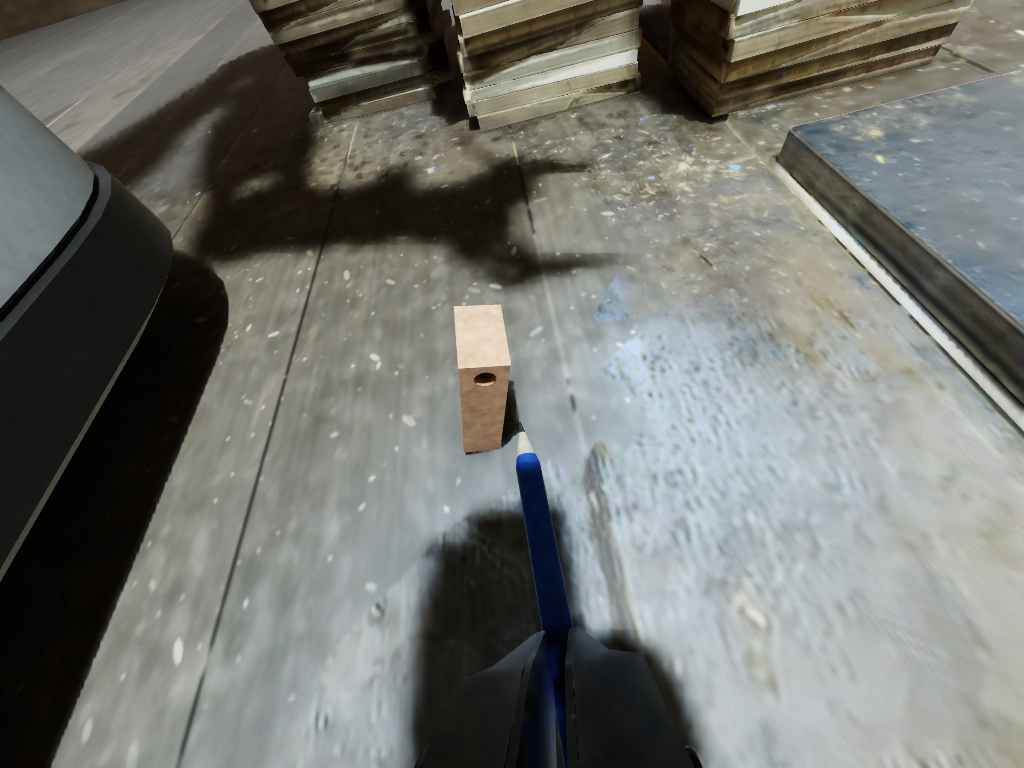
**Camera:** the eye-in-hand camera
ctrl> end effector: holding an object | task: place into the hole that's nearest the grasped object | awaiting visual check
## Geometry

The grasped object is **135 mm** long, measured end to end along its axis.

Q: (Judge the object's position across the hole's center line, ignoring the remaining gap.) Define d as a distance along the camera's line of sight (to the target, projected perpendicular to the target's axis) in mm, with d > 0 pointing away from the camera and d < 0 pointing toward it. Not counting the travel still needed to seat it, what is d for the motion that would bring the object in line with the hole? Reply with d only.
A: 7.6

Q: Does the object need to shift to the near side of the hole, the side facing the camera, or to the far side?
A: far

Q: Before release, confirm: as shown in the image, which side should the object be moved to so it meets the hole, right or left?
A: Left

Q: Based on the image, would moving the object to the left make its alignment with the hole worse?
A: No
